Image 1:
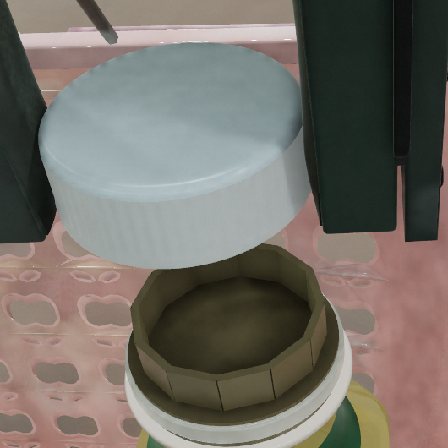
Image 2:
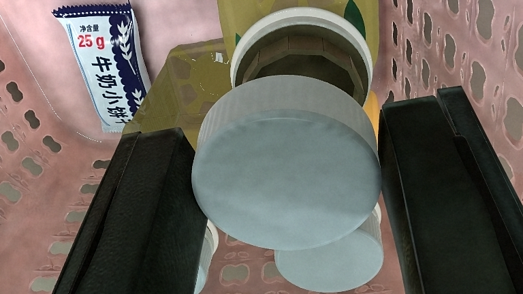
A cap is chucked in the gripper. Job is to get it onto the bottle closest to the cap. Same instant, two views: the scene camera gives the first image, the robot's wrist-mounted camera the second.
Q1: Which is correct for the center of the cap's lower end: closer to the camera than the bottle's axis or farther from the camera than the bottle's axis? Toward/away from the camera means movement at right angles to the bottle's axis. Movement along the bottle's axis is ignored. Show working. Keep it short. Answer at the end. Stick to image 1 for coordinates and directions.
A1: Image 1: leading end at (186,181), bottle at (226,303)
Image 2: leading end at (285,152), bottle at (301,105)
Let g be the gap along the axis, d the offset away from image 1's camera, and s the offset to the right in image 1
s ≈ -2.4 mm
In image 1 it looks 19.3 mm out along the axis: 0.72 g + 0.7 d + 0.01 s = 19.3
In image 2 it looks 10.1 mm out along the axis: 0.53 g - 0.78 d - 0.34 s = 10.1
Solving: g = 23.1 mm, d = 3.8 mm
Answer: Farther
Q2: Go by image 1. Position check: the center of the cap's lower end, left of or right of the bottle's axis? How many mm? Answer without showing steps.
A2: Left, 2.4 mm
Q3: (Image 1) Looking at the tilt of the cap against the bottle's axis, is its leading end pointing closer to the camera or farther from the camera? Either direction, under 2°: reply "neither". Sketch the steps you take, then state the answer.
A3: If it were straight, the cap would be seen about 55° from end-on
It's seen about 54° from end-on
Its rear end leans 55 - 54 = 1° closer to the camera, so its leading end points farther from the camera
Answer: neither
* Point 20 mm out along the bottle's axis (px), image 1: (208,210)
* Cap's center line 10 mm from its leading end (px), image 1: (174,124)
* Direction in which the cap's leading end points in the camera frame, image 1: [0.08, 0.66, 0.75]
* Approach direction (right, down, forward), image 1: [0.08, 0.67, 0.73]
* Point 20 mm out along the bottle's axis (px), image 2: (302,151)
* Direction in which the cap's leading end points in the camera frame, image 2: [0.06, -0.62, 0.78]
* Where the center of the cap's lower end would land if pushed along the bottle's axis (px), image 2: (287,98)
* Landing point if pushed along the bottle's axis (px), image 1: (209,291)
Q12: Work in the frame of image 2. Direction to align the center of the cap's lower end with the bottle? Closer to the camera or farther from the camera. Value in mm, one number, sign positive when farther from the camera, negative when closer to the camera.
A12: 2.4
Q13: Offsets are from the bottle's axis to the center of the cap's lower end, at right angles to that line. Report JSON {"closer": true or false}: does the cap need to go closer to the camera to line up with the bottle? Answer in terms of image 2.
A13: {"closer": false}
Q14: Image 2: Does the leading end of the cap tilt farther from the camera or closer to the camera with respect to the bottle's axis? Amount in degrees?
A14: Closer, 1°
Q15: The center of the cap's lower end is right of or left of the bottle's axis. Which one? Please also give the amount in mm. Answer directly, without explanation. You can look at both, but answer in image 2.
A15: Left, 3.8 mm
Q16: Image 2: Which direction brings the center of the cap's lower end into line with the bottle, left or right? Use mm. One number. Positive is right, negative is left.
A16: 3.8
